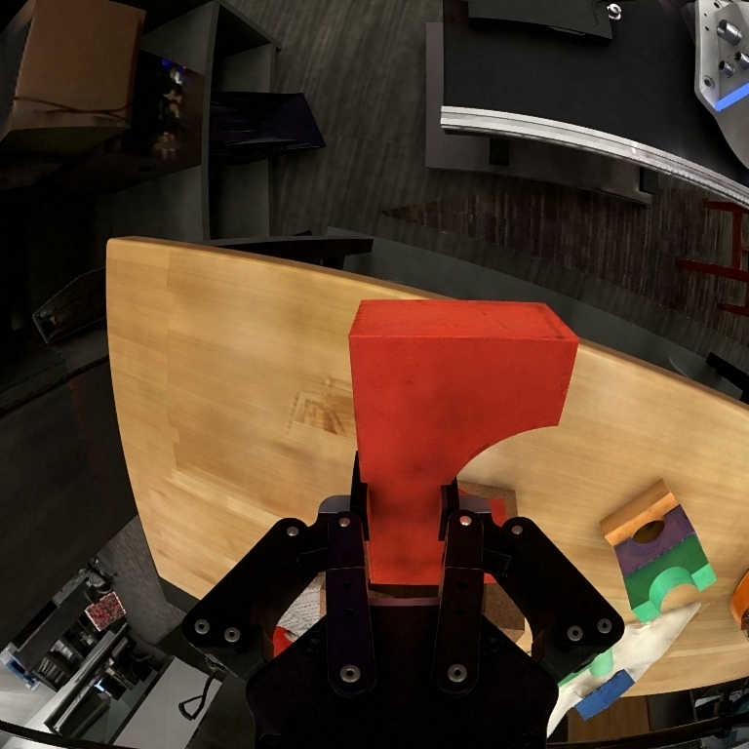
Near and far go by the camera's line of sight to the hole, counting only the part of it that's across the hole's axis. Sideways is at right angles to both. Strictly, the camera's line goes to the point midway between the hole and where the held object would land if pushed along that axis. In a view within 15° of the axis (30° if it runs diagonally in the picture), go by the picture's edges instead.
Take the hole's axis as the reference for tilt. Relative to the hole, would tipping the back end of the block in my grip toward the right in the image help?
Yes

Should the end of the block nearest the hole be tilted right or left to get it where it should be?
left

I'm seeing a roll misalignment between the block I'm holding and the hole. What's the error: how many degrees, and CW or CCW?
9.9° CCW

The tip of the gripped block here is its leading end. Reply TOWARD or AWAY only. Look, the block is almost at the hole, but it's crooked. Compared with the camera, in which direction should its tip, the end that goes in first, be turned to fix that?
TOWARD

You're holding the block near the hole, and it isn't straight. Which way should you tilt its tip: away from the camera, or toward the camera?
toward
